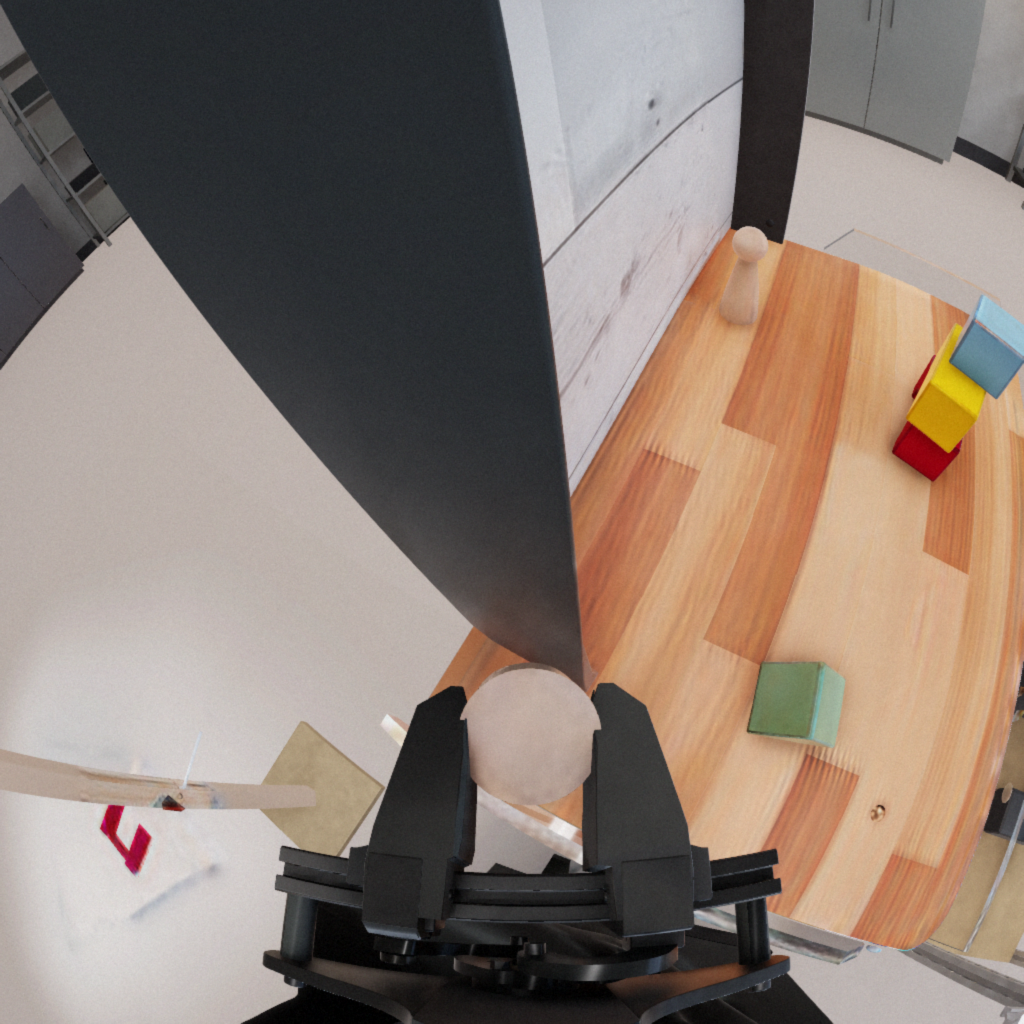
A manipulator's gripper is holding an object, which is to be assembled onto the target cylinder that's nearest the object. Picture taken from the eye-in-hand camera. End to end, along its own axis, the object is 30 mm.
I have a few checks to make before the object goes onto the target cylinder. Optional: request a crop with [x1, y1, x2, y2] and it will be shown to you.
[440, 600, 650, 810]
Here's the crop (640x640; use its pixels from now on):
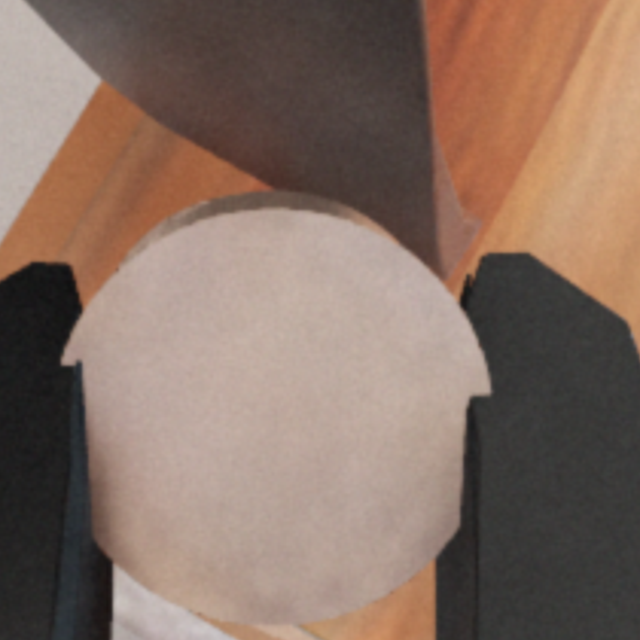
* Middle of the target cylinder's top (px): (244, 342)
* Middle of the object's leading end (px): (272, 356)
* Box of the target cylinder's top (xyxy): [94, 193, 399, 493]
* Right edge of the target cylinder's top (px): (400, 337)
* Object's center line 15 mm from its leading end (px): (272, 385)
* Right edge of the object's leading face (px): (442, 347)
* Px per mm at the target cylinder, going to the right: 10.5
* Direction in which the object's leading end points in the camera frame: [0.03, 0.26, 0.97]

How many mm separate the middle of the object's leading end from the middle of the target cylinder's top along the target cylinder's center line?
Can't tell exactly when looking along the axis: probably 12 to 28 mm. A side view would help.
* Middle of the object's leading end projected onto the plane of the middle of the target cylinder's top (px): (296, 368)

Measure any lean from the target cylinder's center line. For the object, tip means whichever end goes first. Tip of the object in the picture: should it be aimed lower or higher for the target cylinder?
lower

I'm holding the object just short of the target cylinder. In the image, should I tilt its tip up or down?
Down

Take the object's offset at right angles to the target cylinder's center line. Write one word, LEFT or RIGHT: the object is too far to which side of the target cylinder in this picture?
RIGHT

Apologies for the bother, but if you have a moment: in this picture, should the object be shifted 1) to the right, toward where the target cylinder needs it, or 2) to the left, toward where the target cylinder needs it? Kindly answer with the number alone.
2

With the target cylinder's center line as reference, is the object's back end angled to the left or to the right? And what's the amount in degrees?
7.8 deg right

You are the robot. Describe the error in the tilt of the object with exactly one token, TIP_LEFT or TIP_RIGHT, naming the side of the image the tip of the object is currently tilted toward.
TIP_LEFT

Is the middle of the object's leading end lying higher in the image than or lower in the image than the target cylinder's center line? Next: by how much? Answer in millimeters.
3 mm lower

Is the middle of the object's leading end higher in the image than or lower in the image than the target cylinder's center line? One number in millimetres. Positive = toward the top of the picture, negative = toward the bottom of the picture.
-3
